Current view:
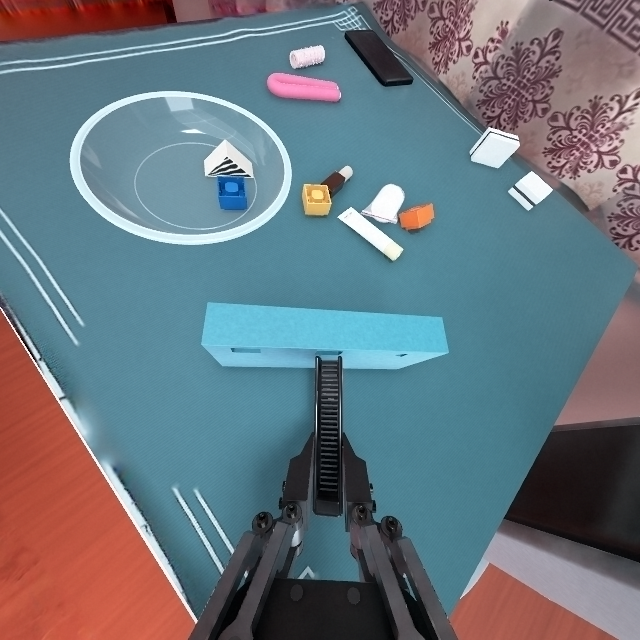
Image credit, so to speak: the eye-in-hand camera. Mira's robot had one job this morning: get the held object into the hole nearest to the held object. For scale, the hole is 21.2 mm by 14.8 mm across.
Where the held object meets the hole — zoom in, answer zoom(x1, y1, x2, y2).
zoom(260, 320, 410, 470)
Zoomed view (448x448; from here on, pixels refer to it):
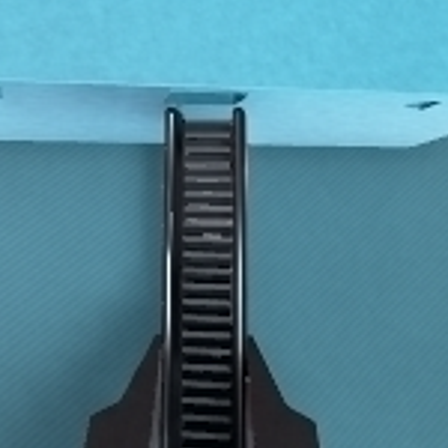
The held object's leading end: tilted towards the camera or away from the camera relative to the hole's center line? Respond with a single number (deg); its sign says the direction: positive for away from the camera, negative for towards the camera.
-6
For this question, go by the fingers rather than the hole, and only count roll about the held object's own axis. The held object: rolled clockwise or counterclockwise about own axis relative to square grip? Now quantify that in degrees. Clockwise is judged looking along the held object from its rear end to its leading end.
counterclockwise, 6 deg
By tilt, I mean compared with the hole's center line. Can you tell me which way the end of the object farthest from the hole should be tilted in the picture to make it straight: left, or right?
Right
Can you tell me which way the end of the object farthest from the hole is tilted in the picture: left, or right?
Left
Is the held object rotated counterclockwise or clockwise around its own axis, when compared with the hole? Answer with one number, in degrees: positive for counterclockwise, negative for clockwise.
20
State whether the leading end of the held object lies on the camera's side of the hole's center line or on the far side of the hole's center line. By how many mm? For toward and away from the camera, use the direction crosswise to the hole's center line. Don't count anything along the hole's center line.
Unclear from this view: probably between 13.0 mm to the camera's side and 3.0 mm to the far side. A closer look or another angle would help.
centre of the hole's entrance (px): (204, 98)
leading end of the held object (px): (207, 109)
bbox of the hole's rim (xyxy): [161, 91, 250, 105]
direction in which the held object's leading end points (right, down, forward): [0.01, -0.97, 0.25]
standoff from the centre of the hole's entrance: 3.5 mm
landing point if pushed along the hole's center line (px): (206, 95)
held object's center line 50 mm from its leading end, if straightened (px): (212, 315)
